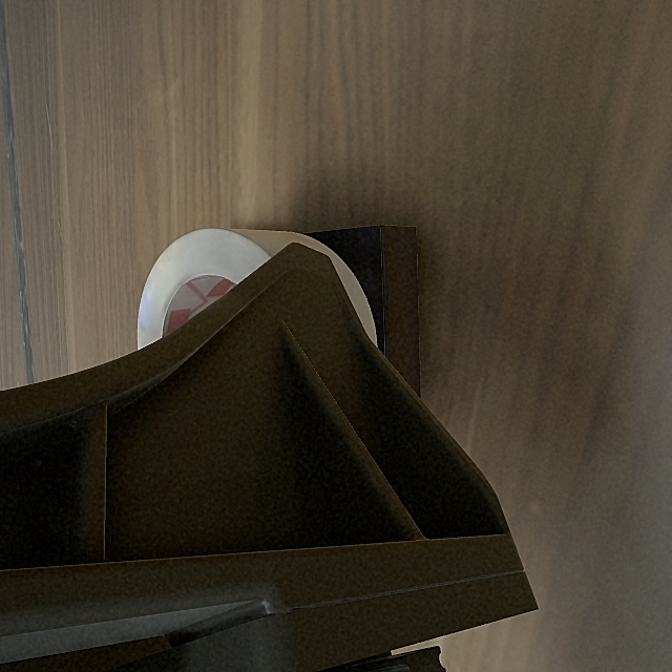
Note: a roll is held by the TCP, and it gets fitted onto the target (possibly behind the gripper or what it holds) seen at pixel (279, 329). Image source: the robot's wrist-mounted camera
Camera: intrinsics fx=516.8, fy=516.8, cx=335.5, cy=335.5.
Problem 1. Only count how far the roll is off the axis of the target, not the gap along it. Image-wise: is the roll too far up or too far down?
Too far down
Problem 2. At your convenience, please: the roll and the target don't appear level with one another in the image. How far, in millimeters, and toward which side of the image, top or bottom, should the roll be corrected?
Toward the top, 4.4 mm
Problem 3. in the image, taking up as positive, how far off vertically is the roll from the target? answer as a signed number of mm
-4.4 mm
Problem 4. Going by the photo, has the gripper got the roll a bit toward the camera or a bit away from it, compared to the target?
A bit toward the camera, 19.1 mm.
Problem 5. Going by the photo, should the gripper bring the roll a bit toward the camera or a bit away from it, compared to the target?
A bit away from the camera, 19.1 mm.
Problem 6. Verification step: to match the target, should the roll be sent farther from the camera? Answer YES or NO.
YES
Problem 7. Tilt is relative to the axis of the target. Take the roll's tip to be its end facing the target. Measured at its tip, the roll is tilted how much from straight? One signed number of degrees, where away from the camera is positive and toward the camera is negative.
+6°
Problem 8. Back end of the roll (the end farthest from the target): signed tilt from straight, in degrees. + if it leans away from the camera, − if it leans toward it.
-6°
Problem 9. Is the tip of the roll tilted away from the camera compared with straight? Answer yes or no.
yes
